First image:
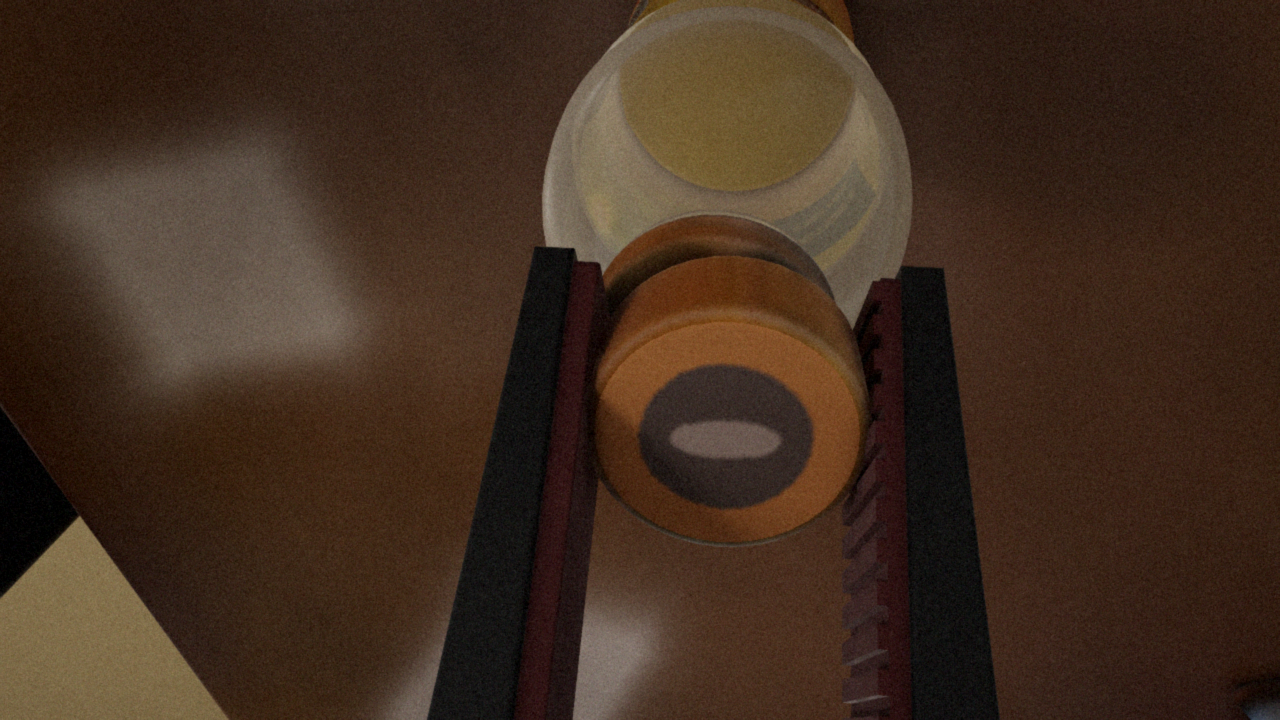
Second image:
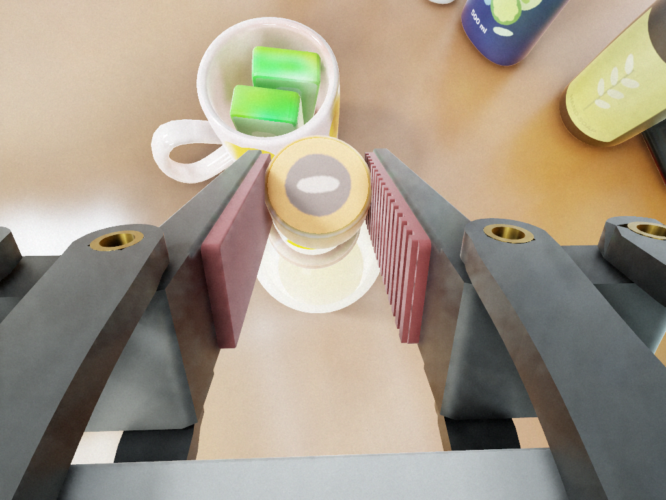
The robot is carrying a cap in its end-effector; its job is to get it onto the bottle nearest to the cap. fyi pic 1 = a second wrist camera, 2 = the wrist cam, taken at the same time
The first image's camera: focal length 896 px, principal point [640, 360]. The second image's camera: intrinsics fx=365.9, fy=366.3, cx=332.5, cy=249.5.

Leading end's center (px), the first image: [726, 377]
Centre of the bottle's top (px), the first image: [710, 351]
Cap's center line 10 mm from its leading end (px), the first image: [725, 421]
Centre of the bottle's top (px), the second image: [313, 218]
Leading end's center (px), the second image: [318, 200]
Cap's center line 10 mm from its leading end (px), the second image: [318, 189]
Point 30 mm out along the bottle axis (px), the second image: [308, 191]
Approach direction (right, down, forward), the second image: [-0.01, 0.16, 0.99]
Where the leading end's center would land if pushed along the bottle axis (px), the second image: [319, 209]
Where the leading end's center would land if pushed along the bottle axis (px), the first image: [729, 332]

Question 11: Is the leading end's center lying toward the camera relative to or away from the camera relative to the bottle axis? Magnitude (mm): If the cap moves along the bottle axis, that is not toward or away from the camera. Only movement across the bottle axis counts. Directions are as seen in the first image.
Toward, 3.2 mm

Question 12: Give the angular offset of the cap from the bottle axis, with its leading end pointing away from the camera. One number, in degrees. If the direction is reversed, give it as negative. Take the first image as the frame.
+2

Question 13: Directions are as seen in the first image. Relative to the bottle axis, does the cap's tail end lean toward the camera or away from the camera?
Toward

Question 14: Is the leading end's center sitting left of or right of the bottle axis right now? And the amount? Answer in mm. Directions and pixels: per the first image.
Right, 2.3 mm

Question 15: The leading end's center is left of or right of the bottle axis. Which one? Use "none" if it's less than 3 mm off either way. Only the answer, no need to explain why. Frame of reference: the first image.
none

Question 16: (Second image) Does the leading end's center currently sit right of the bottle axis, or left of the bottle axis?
Right
